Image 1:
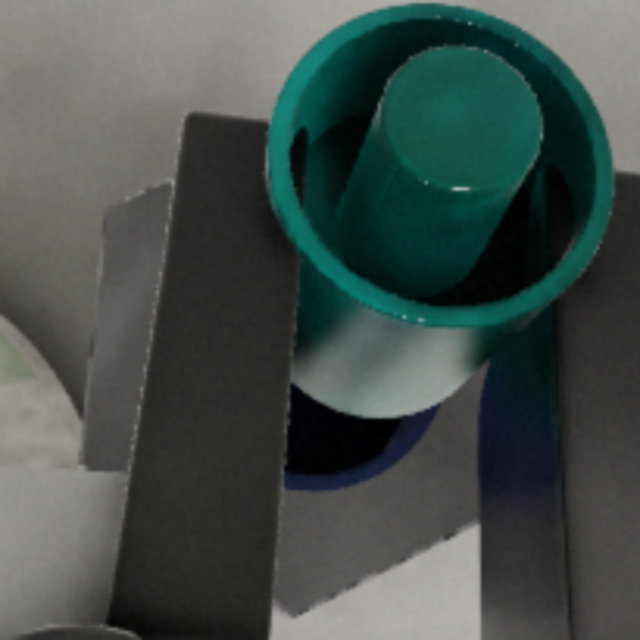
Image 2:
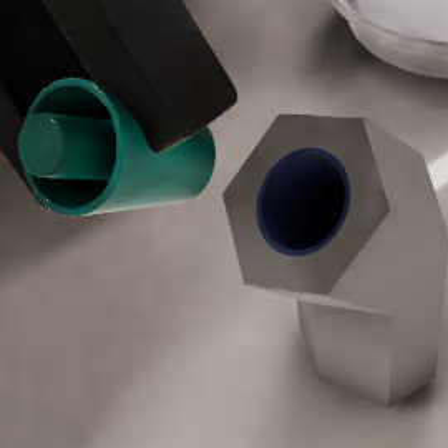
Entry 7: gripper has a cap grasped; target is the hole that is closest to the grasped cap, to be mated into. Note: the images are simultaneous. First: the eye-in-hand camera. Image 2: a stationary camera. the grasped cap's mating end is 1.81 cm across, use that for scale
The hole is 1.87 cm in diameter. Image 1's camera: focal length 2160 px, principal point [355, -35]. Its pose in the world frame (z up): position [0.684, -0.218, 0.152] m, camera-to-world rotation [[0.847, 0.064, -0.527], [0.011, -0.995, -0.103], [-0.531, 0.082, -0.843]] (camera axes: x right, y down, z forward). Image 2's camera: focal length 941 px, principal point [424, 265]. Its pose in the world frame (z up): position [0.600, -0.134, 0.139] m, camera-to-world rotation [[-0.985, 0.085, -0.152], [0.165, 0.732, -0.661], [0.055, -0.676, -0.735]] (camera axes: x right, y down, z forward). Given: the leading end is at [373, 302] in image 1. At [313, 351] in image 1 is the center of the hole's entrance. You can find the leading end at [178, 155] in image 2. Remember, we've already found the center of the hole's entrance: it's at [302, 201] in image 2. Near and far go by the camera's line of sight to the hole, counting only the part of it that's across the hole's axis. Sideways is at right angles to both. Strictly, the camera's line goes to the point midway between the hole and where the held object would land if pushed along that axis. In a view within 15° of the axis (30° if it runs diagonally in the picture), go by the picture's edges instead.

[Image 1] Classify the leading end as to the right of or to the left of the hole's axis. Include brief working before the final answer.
Leading end at [373, 302], hole at [313, 351]
Gap along the axis ≈ 32.8 mm
Pushed straight in, it lands at [337, 356]
Its miss has a component of 24.2 px to the right
Scale that way ≈ 12.89 px/mm
Offset = 24.2 / 12.89 = 1.9 mm
Final answer: right
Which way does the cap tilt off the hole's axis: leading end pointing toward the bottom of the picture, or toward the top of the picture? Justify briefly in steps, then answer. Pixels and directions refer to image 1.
Leading end at [373, 302]
20 mm back along its center line: [434, 177]
If it were straight, that would be at [404, 255]
The difference has a component of 80.3 px toward the top of the picture
At about 18.22 px/mm, that's 80.3 / 18.22 = 4.4 mm
Its tail end leans asin(4.4 / 20) = 13° that way, so its leading end points toward the bottom of the picture
Final answer: down
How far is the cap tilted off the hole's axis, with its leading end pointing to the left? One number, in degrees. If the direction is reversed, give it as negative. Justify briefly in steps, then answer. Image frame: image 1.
Leading end at [373, 302]
20 mm back along its center line: [434, 177]
If it were straight, that would be at [404, 255]
The difference has a component of 31.5 px to the right
At about 18.26 px/mm, that's 31.5 / 18.26 = 1.7 mm
Its tail end leans asin(1.7 / 20) = 5° that way, so its leading end points to the left
Final answer: +5
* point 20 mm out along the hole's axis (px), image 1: [330, 320]
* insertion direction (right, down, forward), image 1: [-0.08, 0.28, 0.96]
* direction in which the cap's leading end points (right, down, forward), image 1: [-0.16, 0.48, 0.86]
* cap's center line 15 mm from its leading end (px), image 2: [110, 150]
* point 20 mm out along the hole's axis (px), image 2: [237, 173]
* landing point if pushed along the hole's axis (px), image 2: [293, 204]
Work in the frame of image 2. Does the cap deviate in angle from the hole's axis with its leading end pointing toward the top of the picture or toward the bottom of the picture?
up
